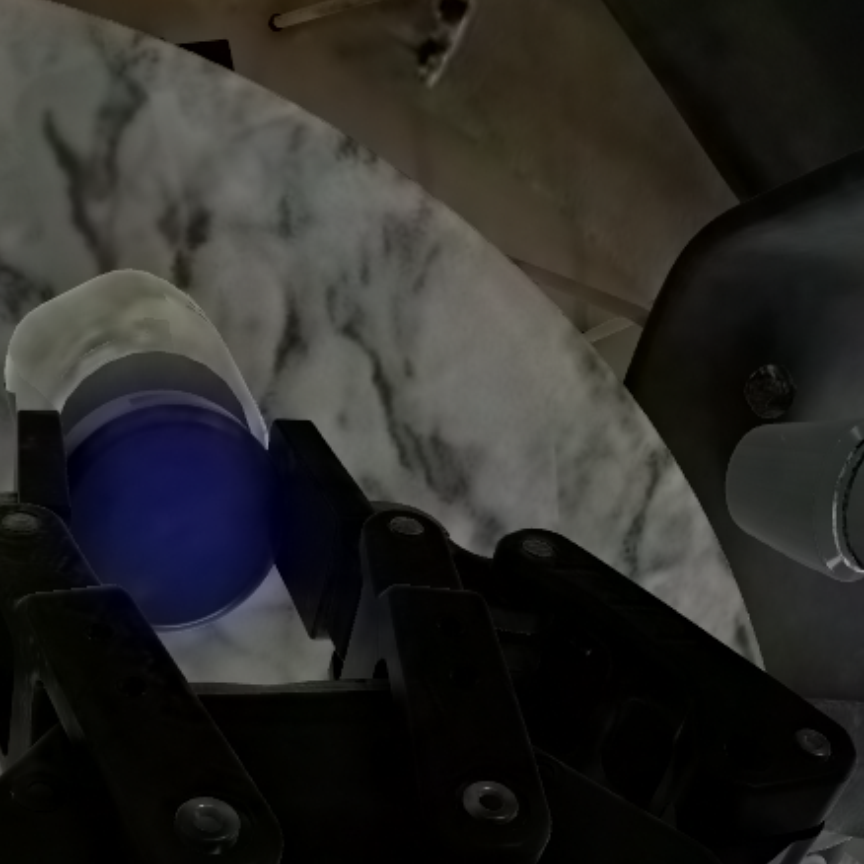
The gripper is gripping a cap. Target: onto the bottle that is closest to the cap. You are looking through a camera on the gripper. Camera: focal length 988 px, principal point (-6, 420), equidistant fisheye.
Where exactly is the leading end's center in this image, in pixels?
(155, 497)
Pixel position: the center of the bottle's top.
(153, 450)
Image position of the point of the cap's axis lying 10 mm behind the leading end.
(164, 513)
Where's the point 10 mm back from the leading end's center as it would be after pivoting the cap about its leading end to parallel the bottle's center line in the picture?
(159, 507)
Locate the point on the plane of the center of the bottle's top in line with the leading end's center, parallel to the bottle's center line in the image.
(153, 493)
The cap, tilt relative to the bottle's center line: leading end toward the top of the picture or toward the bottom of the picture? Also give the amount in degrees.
Up, 7°
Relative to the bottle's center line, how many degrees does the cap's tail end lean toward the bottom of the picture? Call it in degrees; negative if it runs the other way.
+7
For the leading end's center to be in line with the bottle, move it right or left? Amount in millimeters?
0 mm
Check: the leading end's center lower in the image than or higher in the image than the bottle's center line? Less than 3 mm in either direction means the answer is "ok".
Lower
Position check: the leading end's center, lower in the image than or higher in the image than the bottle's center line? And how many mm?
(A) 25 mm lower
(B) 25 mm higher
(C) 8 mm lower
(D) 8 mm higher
C
